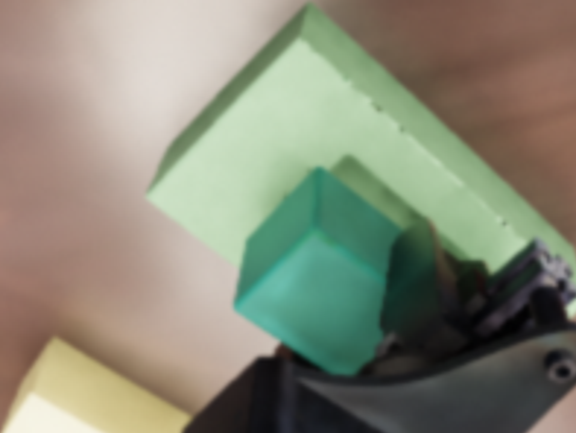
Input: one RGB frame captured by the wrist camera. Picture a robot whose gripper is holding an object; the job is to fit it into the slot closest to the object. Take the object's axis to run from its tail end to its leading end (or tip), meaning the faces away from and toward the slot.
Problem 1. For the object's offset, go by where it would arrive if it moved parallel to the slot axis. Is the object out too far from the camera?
No

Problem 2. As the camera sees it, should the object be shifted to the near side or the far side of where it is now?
the far side

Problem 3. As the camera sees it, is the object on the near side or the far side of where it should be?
the near side

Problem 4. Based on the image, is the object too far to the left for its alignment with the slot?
Yes

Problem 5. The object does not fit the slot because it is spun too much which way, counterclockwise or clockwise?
counterclockwise

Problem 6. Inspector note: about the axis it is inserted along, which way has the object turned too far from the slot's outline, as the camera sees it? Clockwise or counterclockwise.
counterclockwise
